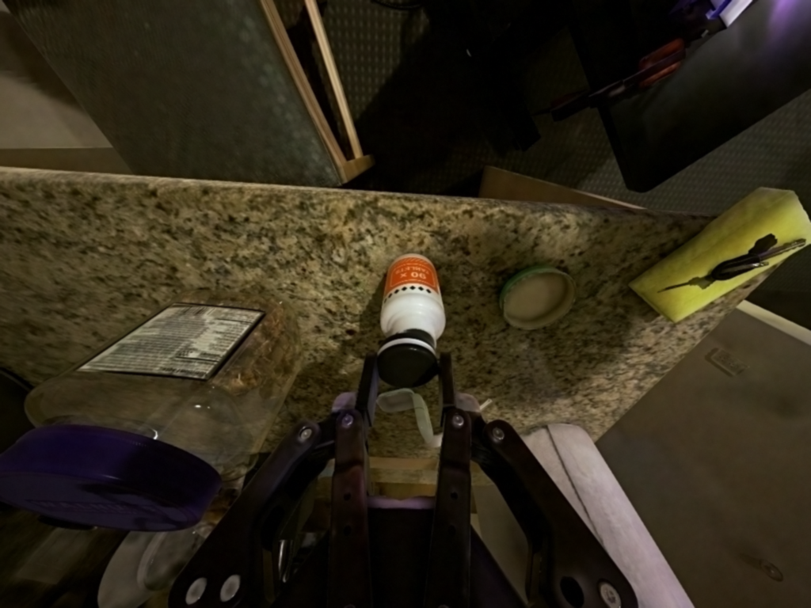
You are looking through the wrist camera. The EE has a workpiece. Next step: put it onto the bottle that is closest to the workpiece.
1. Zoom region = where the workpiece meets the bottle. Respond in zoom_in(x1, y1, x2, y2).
zoom_in(360, 300, 460, 400)
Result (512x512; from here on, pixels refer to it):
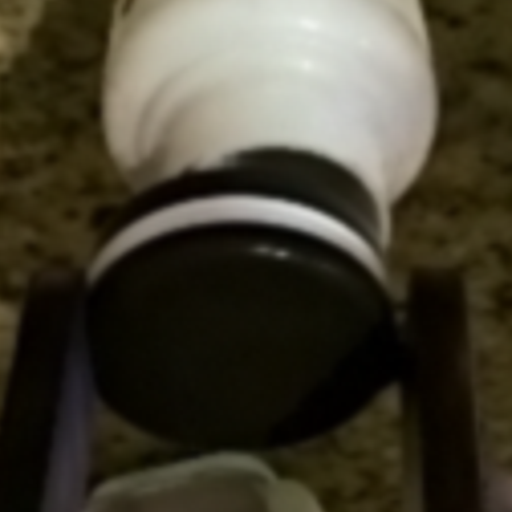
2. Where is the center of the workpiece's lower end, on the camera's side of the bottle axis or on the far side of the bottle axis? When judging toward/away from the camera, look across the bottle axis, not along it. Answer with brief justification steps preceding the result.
Leading end at (237, 276), bottle at (271, 230)
Gap along the axis ≈ 3.3 mm
Pushed straight on, it lands at (237, 258)
Its miss has a component of 28.0 px away from the camera
Scale that way ≈ 5.34 px/mm
Offset = 28.0 / 5.34 = 5.2 mm
=> Far side
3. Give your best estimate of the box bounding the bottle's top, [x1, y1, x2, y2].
[153, 139, 390, 312]
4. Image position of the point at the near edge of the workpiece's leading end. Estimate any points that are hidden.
(235, 164)
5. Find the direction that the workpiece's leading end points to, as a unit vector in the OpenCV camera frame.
[0.00, -0.58, 0.82]
